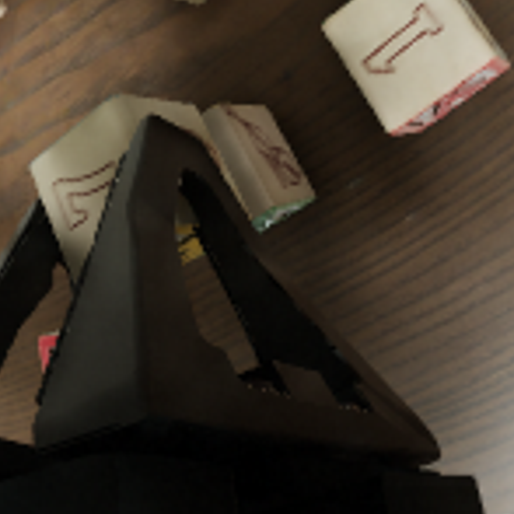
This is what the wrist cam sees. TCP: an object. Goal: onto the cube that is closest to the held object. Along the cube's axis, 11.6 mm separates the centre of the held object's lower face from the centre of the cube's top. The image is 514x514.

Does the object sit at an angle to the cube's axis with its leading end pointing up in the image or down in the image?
down
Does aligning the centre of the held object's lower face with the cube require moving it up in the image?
yes
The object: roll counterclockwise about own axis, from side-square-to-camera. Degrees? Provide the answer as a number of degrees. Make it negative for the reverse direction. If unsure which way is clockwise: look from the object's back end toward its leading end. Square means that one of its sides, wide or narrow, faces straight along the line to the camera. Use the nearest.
29
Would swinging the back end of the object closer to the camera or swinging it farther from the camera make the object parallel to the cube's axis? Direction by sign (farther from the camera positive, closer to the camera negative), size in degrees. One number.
-3
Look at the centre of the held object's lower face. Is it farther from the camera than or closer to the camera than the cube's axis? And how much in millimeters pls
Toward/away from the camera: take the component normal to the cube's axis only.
2.0 mm closer
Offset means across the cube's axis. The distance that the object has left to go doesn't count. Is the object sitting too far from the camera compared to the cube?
No
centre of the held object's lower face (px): (180, 193)
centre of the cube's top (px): (198, 184)
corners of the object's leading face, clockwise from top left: (114, 170), (198, 105), (256, 219), (162, 278)
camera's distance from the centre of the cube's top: 18.0 cm
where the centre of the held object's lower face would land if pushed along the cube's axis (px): (205, 189)
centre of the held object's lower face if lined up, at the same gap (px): (172, 187)
